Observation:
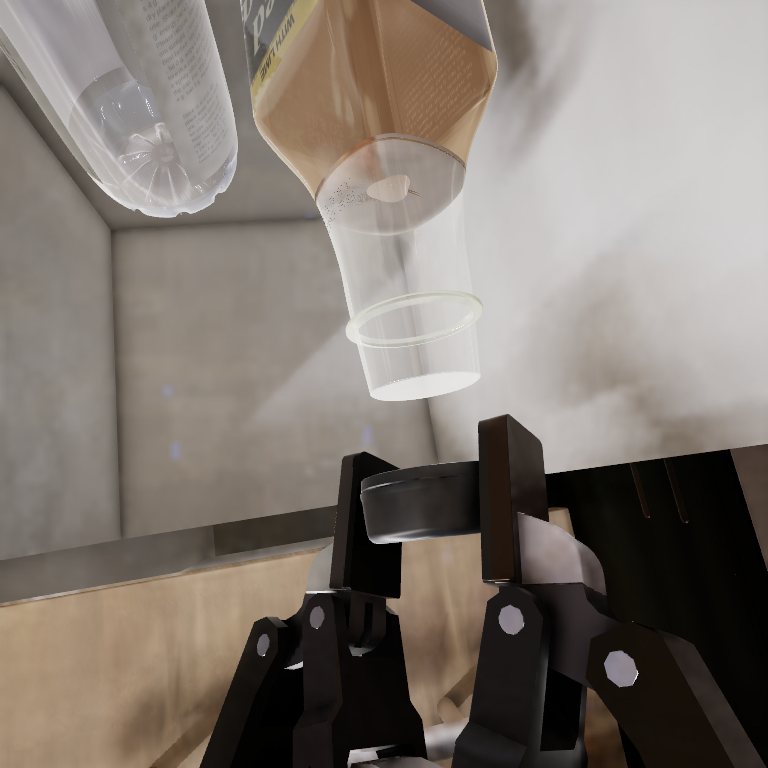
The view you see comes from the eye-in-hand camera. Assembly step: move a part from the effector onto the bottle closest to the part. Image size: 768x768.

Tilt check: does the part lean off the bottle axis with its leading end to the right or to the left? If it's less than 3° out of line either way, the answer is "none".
none
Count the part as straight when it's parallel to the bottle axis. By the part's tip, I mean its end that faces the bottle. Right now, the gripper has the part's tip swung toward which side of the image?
Right
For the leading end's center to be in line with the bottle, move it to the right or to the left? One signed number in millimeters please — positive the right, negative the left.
1.7
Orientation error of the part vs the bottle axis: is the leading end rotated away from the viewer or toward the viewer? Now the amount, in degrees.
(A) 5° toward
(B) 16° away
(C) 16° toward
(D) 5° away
D
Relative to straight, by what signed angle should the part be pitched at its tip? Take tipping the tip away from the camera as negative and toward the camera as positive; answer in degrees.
+5°
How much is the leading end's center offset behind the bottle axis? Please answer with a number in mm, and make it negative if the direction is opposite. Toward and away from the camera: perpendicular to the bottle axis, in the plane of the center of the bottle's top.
1.6
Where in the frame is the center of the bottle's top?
(425, 388)
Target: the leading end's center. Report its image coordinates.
(433, 473)
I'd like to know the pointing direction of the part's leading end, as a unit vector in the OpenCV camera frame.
[-0.10, -0.95, 0.30]
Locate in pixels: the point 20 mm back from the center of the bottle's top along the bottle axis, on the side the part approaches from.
(438, 460)
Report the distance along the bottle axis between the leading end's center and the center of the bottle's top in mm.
23.2 mm
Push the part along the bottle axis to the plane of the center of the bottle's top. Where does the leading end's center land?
(419, 390)
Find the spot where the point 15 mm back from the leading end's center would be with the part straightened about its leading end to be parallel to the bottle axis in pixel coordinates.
(443, 531)
